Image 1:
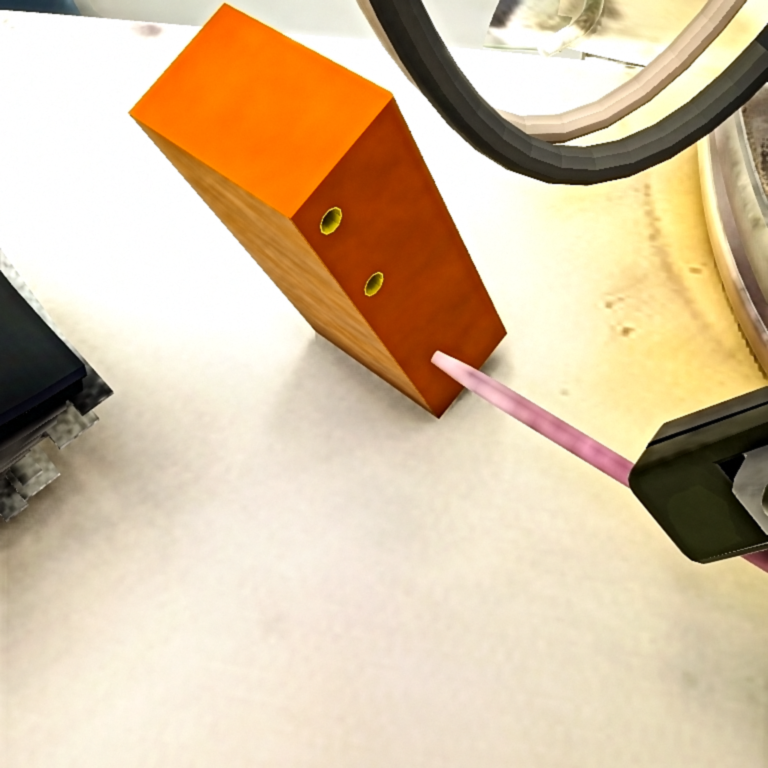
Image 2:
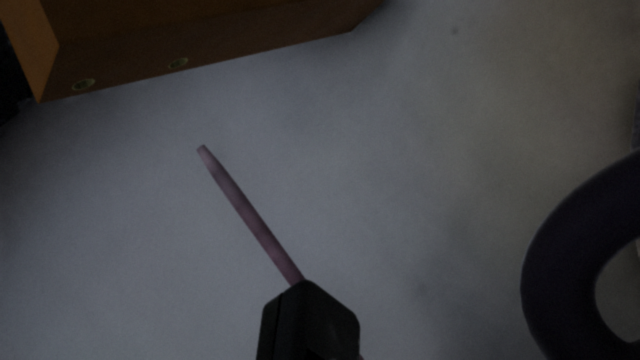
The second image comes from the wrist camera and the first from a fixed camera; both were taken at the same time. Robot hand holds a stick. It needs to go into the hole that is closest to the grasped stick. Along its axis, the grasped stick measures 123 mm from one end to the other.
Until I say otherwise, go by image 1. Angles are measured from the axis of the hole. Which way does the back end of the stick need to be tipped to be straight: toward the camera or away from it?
The back end needs to be tipped toward the camera.
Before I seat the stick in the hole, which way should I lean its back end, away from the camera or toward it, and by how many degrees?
Toward the camera, by 11 degrees.
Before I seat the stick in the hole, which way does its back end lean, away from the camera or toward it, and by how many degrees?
Away from the camera, by 11 degrees.
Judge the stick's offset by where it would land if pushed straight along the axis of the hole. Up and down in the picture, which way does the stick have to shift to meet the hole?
Up
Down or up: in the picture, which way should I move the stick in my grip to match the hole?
up
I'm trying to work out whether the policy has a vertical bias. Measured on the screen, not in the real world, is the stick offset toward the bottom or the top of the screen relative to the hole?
Bottom
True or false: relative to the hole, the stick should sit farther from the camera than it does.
True
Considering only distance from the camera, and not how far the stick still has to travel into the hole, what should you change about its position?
Move it farther from the camera
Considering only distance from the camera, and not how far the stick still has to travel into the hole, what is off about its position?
It is too close to the camera
